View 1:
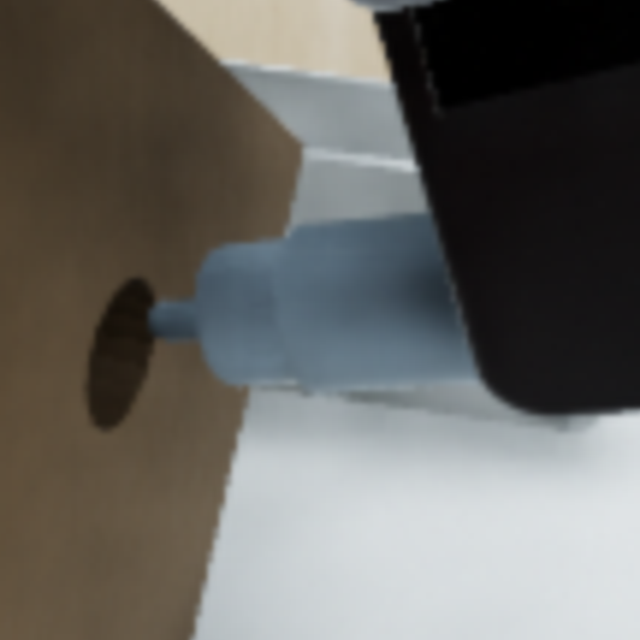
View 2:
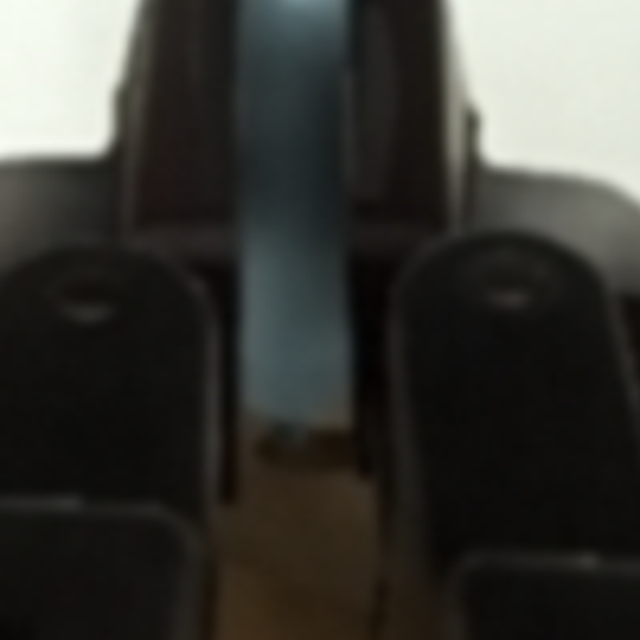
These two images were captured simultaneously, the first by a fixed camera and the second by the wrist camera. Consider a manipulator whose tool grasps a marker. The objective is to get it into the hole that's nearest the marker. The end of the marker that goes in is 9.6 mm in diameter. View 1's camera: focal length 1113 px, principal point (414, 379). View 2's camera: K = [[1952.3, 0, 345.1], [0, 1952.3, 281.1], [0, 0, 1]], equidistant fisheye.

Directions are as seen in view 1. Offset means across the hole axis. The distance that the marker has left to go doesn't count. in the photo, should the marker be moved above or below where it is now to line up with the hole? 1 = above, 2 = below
2
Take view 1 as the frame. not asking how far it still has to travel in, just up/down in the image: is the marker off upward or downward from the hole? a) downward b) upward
b
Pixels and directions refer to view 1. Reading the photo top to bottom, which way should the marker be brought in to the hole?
Toward the bottom
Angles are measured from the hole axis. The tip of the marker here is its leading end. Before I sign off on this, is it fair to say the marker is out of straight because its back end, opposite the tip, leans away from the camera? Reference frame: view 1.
No
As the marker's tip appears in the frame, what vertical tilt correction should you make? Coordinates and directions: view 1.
Tip tilted up
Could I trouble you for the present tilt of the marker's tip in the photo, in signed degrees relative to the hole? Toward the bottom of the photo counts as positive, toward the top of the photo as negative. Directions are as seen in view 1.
+15°
